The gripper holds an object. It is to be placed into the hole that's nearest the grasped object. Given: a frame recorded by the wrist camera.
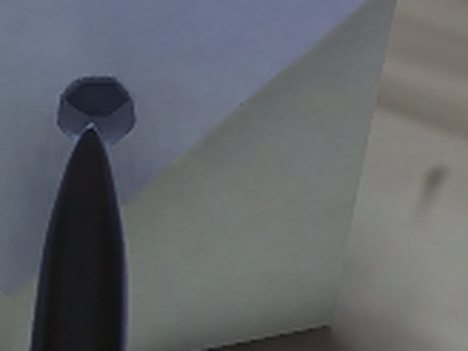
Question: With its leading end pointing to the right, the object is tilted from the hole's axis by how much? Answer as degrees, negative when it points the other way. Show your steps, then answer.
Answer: Leading end at [91, 125]
20 mm back along its center line: [82, 271]
If it were straight, that would be at [88, 202]
The difference has a component of 4.0 px to the left
At about 10.59 px/mm, that's 4.0 / 10.59 = 0.4 mm
Its rear end leans asin(0.4 / 20) = 1° that way, so its leading end points to the right
Final answer: 1

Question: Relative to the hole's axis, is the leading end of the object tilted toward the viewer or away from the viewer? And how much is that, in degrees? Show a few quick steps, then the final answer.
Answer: If it were straight, the object would be seen about 21° from end-on
It's seen about 44° from end-on
Its rear end leans 44 - 21 = 23° away from the viewer, so its leading end points toward the viewer
Final answer: toward, 23°
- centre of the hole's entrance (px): [95, 112]
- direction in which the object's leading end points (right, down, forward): [0.05, -0.65, 0.76]
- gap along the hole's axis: 4.6 mm
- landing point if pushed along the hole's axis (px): [92, 110]
